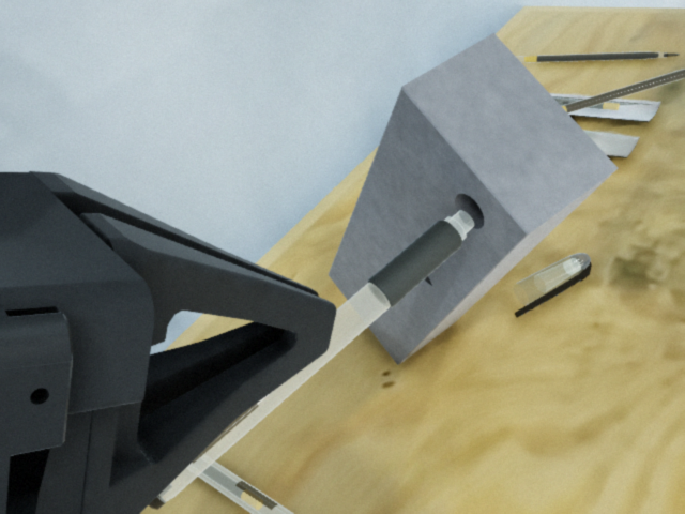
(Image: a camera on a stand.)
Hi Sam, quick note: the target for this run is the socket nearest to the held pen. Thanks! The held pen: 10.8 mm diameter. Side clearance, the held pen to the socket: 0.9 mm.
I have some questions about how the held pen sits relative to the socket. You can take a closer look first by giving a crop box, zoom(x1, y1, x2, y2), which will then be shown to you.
zoom(390, 190, 540, 340)
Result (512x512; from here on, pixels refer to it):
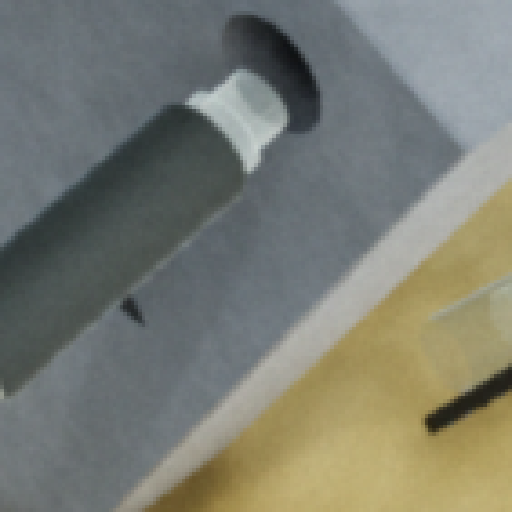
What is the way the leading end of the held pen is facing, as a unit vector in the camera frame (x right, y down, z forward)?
[0.74, -0.62, 0.26]
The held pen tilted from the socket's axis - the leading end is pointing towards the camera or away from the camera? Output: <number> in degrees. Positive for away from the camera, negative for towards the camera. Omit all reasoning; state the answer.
-5
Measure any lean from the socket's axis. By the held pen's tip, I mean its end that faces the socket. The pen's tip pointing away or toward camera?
toward
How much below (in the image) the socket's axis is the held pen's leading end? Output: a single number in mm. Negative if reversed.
1.4
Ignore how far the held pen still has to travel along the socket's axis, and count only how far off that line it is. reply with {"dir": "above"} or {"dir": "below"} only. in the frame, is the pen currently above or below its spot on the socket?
{"dir": "below"}
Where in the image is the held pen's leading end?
[261, 98]
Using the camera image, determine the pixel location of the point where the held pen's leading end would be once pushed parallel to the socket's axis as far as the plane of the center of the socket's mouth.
[284, 83]
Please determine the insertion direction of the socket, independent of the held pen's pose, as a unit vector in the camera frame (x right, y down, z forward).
[0.78, -0.52, 0.34]
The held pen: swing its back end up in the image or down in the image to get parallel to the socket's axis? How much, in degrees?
Up, 6 degrees
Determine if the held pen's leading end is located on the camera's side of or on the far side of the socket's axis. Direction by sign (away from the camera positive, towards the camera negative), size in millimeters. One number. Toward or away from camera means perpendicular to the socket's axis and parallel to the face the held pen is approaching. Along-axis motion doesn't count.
-1.0
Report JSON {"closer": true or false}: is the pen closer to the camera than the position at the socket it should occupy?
{"closer": true}
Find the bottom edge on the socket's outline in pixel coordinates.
[310, 130]
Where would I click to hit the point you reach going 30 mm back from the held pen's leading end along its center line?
[22, 306]
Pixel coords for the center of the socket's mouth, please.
[270, 73]
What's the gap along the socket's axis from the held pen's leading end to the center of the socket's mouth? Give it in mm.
2.9 mm
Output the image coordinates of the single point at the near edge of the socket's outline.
[300, 52]
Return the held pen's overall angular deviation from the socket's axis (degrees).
8 degrees
